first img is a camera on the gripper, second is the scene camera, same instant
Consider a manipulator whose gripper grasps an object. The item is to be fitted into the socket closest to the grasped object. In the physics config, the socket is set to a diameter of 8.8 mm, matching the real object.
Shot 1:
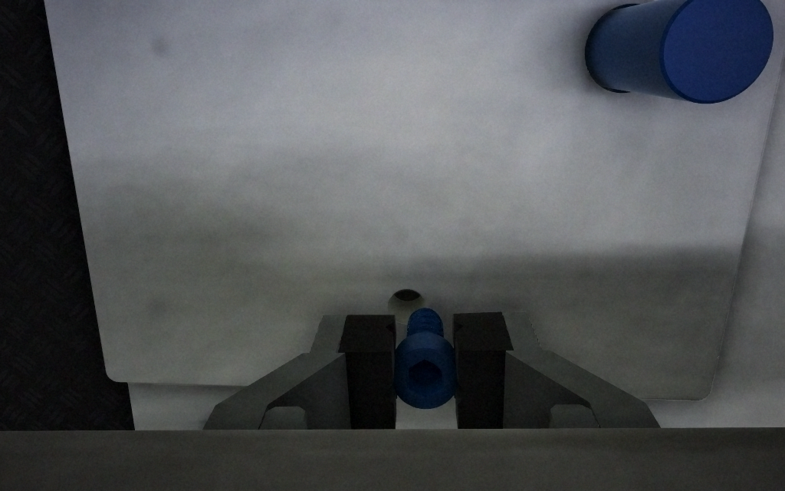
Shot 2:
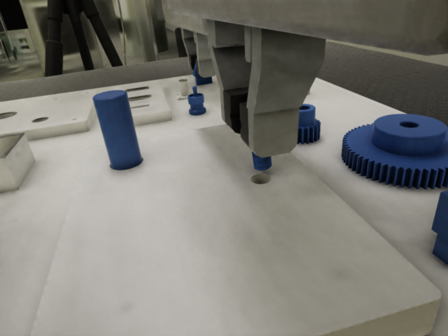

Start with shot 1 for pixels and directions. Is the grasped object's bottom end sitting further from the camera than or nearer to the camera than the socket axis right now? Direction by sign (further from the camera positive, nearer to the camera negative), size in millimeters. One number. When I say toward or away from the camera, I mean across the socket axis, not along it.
3
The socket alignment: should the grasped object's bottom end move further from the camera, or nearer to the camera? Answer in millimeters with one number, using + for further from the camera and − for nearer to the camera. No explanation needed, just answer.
-3
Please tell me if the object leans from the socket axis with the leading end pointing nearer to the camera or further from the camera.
Further
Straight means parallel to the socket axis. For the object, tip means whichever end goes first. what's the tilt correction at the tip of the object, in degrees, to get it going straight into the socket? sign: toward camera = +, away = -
+5°
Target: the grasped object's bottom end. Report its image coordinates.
(425, 324)
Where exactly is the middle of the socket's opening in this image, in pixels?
(406, 307)
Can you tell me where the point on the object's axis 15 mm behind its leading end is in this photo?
(425, 351)
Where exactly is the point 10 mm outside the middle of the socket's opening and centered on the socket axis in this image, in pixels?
(406, 326)
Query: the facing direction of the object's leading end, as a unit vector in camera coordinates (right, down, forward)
[0.06, -0.23, 0.97]
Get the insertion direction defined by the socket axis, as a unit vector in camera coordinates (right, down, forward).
[0.04, -0.32, 0.95]
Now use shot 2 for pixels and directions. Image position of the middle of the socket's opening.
(260, 178)
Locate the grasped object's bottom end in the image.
(262, 165)
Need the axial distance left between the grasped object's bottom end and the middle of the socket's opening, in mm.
4
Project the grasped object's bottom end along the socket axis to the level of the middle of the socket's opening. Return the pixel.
(263, 173)
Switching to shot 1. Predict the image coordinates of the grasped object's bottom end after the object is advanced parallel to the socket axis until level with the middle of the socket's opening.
(424, 317)
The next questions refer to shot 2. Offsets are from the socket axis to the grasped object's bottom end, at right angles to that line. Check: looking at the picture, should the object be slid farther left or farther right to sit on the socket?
Farther left
